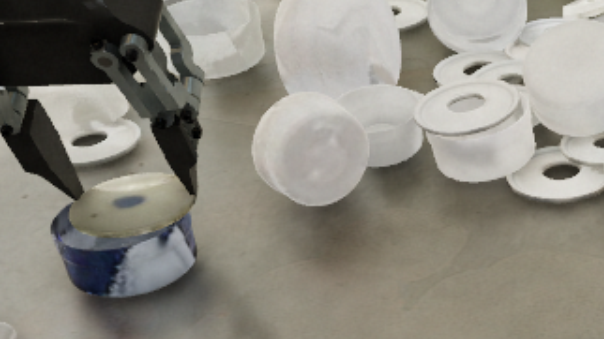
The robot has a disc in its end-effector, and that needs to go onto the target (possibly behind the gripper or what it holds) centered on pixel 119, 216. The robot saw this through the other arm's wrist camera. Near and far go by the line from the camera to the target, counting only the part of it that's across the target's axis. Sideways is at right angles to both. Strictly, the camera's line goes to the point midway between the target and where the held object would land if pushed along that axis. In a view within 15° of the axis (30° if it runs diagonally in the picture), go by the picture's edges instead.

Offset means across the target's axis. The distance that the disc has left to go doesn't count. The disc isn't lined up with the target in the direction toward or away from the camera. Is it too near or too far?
Too far
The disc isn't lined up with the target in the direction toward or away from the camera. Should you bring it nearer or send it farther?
Nearer
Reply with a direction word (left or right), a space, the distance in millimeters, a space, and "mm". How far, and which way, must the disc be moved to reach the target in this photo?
left 7 mm
